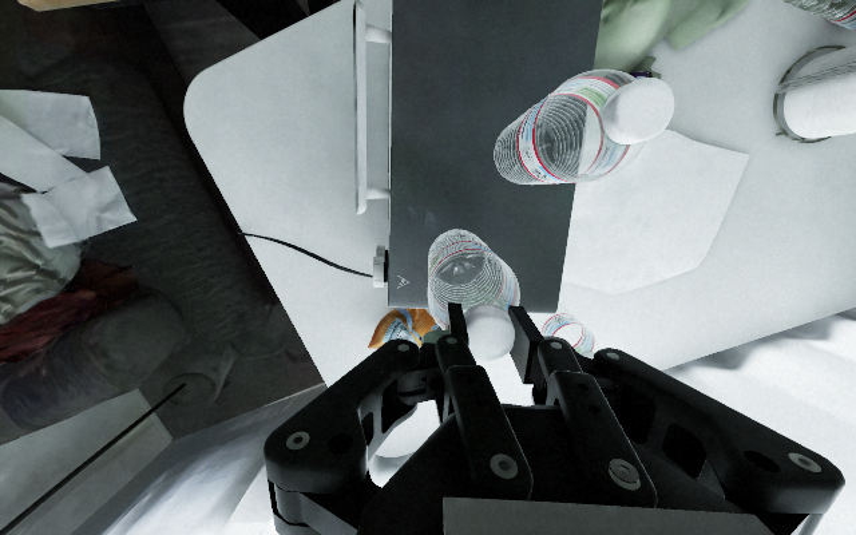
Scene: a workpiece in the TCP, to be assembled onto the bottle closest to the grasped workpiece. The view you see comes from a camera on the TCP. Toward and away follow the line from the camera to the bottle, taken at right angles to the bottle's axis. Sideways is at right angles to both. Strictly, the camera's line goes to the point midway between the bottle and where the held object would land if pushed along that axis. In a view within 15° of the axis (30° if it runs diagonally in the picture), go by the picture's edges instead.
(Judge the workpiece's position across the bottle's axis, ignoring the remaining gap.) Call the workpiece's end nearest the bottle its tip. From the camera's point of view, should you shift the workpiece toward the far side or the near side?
The far side
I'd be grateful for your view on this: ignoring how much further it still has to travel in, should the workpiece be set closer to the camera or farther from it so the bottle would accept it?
farther
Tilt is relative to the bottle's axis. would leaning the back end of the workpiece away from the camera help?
no
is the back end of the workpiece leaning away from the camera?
yes
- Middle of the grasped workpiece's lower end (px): x=484, y=326
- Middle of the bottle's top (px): x=481, y=317
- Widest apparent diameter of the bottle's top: 49 px
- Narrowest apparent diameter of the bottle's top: 44 px
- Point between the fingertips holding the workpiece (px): x=482, y=319
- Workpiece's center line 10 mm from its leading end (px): x=487, y=338
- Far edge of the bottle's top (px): x=489, y=337
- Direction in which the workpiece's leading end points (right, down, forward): [0.01, -0.40, 0.92]
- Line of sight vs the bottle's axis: 24°
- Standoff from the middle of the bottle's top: 20 mm
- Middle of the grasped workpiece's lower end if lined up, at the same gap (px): x=487, y=332
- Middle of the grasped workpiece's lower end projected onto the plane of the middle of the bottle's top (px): x=478, y=311
